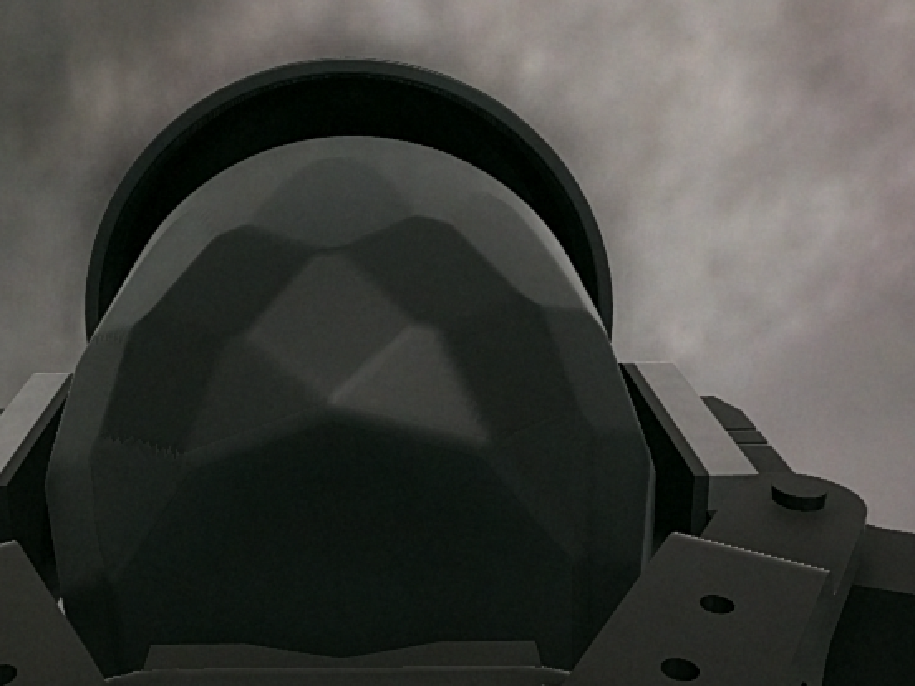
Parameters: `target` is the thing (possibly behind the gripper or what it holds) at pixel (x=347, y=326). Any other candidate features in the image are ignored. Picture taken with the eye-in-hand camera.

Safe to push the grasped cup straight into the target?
No. Move the grasped cup 0.9 mm to the left and 7.3 mm nearer to the camera. Then guide it straight in.

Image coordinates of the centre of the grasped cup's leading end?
(352, 374)

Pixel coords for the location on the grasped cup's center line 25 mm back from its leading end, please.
(351, 445)

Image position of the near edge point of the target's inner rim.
(350, 72)

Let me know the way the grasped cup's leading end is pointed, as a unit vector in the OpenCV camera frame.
[0.03, -0.30, 0.95]

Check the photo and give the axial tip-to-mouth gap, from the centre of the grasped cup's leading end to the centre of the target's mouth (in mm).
2.0

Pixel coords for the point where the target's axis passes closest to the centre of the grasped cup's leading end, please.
(347, 330)

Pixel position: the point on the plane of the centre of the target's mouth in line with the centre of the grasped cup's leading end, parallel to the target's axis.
(352, 370)

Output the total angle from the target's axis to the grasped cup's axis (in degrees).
1.7
